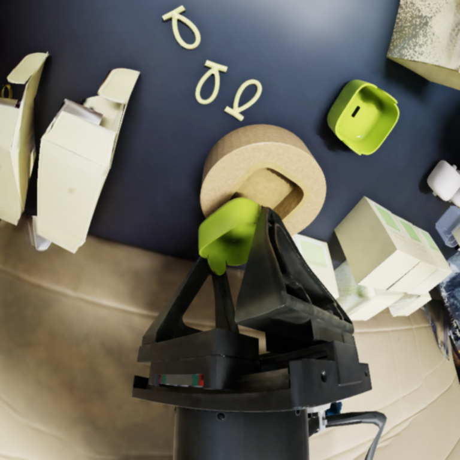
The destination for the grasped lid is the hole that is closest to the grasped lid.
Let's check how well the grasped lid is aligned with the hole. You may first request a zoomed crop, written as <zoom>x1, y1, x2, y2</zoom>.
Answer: <zoom>150, 120, 350, 320</zoom>
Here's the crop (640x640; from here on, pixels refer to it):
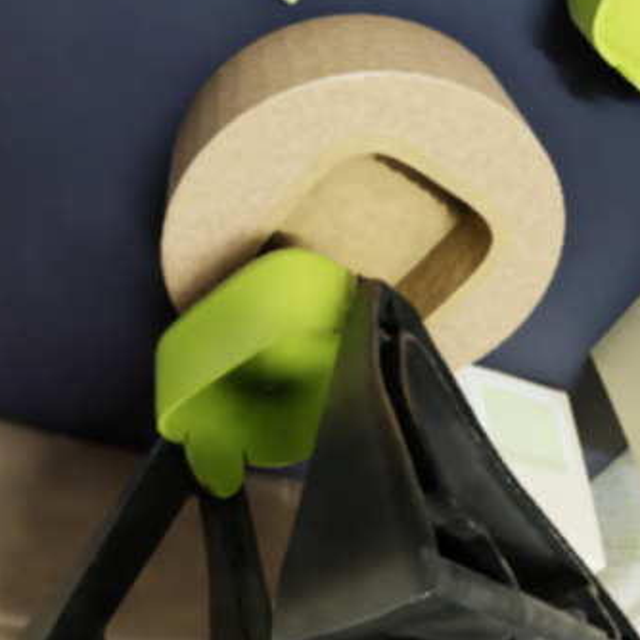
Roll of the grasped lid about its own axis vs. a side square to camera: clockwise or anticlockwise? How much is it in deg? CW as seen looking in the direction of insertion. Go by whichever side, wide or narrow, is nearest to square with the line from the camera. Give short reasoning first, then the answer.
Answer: Across its leading end, its midline runs from (209, 364) to (350, 266)
Square to the camera, that would run from (180, 338) to (370, 298)
So it's rolled about 36° anticlockwise
Final answer: Anticlockwise, 36°
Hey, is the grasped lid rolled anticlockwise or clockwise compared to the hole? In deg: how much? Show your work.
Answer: Across its leading end, its midline runs from (209, 364) to (350, 266)
Matched to the hole, that would run from (223, 368) to (335, 259)
So it's rolled about 11° clockwise
Final answer: Clockwise, 11°
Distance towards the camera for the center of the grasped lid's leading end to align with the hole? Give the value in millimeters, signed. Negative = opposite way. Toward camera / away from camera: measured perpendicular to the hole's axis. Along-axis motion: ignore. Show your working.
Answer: Leading end at (275, 318), hole at (369, 262)
Gap along the axis ≈ 11.4 mm
Pushed straight in, it lands at (272, 283)
Its miss has a component of 6.3 px further from the camera
Scale that way ≈ 3.55 px/mm
Offset = 6.3 / 3.55 = 1.8 mm
Final answer: 1.8
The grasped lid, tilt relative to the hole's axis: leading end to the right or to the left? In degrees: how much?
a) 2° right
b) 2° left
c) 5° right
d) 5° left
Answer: d
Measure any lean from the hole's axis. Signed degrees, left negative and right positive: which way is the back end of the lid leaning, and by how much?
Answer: +5°
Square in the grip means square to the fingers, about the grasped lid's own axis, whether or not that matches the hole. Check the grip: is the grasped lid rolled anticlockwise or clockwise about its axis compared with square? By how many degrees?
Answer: Clockwise, 2°
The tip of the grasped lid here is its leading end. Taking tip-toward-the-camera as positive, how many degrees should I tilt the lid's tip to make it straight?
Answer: -12 degrees
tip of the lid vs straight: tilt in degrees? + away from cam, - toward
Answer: -12°
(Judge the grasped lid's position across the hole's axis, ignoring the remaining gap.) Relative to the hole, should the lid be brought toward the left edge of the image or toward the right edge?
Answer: It should be brought toward the right edge.
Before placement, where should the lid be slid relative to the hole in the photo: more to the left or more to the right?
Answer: It should be slid more to the right.
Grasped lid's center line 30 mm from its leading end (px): (302, 447)
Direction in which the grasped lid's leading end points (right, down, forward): [-0.15, -0.82, 0.55]
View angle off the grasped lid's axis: 55°
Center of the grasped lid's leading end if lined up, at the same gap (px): (377, 297)
